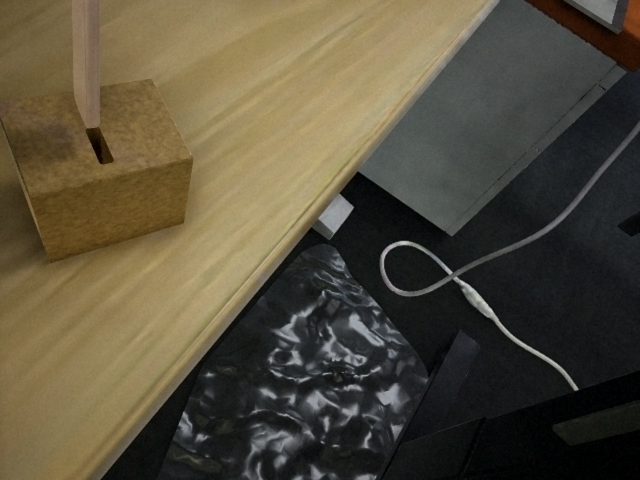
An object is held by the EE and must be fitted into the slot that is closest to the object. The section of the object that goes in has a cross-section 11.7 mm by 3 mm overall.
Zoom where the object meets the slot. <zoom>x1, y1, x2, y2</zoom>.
<zoom>0, 0, 230, 230</zoom>
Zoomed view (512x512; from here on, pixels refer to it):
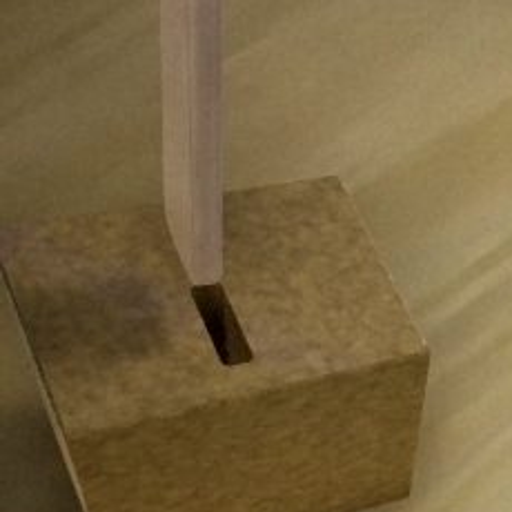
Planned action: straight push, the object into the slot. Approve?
No. Tilt the object's back end 4° left, pivoting on its leading end. Move the object 0.2 cm right and 0.2 cm toward the camera. Then push it straight in.
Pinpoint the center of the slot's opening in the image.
(221, 323)
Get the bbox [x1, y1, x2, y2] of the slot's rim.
[190, 283, 253, 365]
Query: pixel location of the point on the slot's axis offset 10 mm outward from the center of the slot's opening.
(216, 266)
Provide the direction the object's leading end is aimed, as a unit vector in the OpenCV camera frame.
[-0.36, 0.49, 0.79]
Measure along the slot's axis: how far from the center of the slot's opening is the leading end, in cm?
0.9 cm
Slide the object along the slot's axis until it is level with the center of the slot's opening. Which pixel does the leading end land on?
(199, 307)
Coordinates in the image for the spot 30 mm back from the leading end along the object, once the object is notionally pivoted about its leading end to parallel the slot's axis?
(165, 28)
